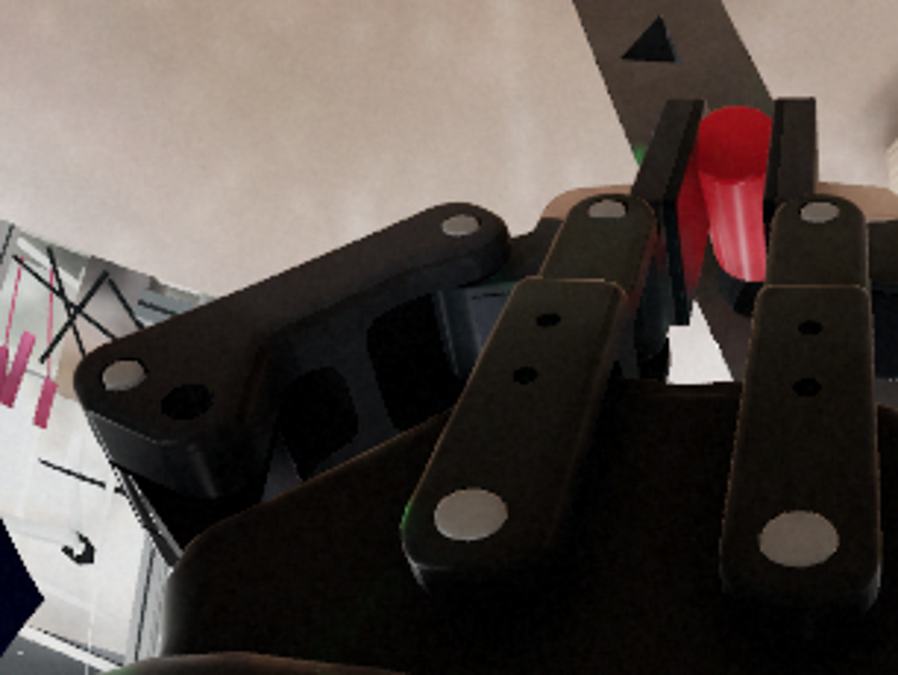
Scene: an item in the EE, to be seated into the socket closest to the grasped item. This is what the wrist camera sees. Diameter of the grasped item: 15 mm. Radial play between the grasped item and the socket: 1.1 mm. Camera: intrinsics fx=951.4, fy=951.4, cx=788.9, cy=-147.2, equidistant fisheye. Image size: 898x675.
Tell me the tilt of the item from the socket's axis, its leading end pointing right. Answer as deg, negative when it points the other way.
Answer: -3

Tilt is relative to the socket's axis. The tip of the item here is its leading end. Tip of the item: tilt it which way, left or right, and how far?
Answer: 3° to the right

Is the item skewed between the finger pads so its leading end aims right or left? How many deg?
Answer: 0 degrees

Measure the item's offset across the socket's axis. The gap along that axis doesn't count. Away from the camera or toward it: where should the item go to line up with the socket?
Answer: Toward it

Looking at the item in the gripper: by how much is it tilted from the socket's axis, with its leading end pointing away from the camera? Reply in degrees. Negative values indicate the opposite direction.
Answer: -6
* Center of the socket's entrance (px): (763, 278)
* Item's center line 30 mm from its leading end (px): (741, 172)
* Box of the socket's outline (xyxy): [718, 238, 808, 319]
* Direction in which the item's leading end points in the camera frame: [0.05, 0.76, 0.65]
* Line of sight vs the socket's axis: 19 degrees
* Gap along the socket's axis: 3.6 mm
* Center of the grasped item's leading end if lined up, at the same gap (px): (761, 272)
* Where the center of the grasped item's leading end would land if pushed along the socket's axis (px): (757, 255)
